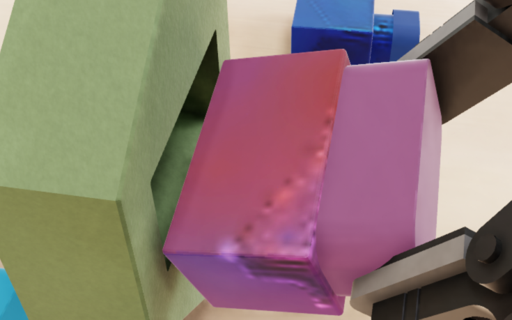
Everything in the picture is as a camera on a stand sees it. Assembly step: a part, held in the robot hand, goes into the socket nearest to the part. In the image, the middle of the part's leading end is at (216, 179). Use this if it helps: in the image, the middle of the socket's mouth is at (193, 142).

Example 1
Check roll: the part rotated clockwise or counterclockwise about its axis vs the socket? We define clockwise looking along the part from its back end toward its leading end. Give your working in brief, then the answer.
Across its leading end, its midline runs from (187, 282) to (240, 94)
Matched to the socket, that would run from (177, 268) to (247, 109)
So it's rolled about 12° counterclockwise
Final answer: counterclockwise
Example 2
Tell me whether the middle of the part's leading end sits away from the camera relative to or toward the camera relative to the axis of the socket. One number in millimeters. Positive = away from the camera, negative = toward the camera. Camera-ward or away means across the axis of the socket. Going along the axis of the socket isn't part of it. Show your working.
Leading end at (216, 179), socket at (193, 142)
Gap along the axis ≈ 8.1 mm
Pushed straight in, it lands at (188, 176)
Its miss has a component of 0.9 px toward the camera
Scale that way ≈ 0.89 px/mm
Offset = 0.9 / 0.89 = 1.0 mm
Final answer: -1.0
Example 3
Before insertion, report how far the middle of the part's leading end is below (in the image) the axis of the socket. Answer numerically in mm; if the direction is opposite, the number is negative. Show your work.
Leading end at (216, 179), socket at (193, 142)
Gap along the axis ≈ 8.1 mm
Pushed straight in, it lands at (188, 176)
Its miss has a component of 33.7 px down in the image
Scale that way ≈ 3.58 px/mm
Offset = 33.7 / 3.58 = 9.4 mm
Final answer: 9.4
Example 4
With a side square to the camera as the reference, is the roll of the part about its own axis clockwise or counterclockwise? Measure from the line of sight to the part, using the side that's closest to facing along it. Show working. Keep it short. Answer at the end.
Across its leading end, its midline runs from (187, 282) to (240, 94)
Square to the camera, that would run from (218, 292) to (214, 68)
So it's rolled about 34° clockwise
Final answer: clockwise
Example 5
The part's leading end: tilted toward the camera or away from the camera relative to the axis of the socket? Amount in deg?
15° away
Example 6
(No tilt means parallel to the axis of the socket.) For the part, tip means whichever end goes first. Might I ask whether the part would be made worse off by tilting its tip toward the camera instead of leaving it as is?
No
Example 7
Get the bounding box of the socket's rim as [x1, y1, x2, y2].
[150, 27, 222, 273]
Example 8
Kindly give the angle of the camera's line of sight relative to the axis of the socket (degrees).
76
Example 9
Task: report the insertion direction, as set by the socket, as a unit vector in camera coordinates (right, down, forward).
[-0.98, -0.11, 0.15]
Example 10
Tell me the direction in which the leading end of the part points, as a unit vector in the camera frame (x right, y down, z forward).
[-0.92, 0.04, 0.38]
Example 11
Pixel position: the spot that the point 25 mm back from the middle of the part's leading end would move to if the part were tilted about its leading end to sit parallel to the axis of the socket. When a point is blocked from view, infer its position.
(306, 190)
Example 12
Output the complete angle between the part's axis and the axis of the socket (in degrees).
17
